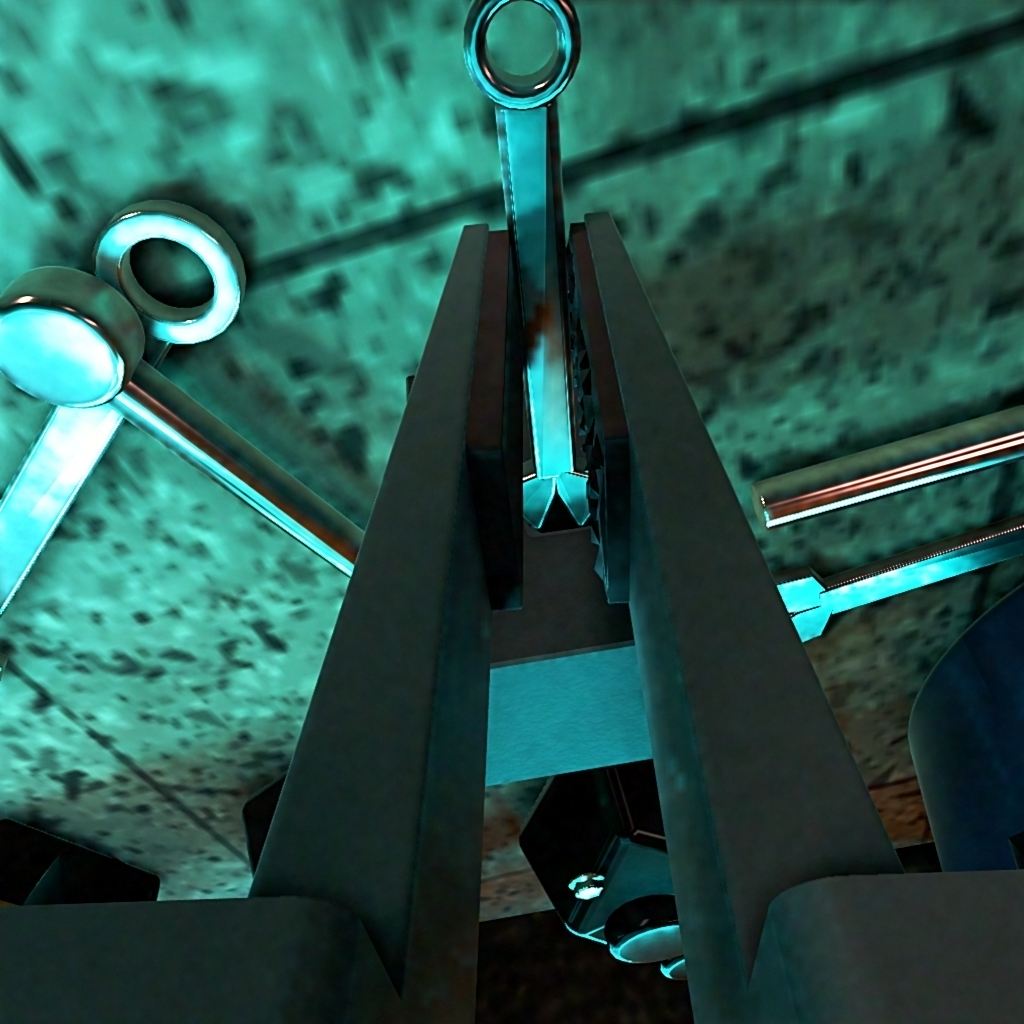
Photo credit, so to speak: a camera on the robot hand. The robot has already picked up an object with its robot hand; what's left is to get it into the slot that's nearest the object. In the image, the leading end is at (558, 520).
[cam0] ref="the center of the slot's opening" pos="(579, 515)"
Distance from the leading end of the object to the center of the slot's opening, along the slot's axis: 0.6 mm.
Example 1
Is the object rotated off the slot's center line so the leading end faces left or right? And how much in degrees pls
0°
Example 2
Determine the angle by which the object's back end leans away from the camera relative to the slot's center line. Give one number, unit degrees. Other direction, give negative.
-1
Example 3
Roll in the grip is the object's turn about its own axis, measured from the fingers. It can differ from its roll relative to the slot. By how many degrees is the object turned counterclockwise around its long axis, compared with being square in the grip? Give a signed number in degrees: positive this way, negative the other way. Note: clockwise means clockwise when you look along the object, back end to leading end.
0
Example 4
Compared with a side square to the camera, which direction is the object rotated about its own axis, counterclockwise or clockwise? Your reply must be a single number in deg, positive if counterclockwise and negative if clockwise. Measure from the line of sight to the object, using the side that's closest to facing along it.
0
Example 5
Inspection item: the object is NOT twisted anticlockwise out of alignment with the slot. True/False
True
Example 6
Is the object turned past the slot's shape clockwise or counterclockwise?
clockwise
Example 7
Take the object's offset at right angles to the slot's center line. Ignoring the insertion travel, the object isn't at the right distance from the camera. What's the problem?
It's too close to the camera.
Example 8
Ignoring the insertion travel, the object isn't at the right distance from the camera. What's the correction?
Move it farther from the camera.
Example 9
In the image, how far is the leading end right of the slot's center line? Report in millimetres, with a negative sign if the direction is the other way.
-4
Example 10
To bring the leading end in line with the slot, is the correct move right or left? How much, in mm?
Right, 4 mm
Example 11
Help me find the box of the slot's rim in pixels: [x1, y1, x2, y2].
[533, 498, 626, 532]
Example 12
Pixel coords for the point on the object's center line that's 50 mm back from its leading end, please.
(536, 245)
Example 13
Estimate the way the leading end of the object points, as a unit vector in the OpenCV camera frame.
[0.10, 0.74, 0.67]
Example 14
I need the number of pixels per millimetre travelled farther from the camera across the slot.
3.7
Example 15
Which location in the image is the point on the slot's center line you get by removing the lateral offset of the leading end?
(579, 512)
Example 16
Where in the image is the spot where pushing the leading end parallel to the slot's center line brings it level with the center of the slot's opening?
(558, 522)
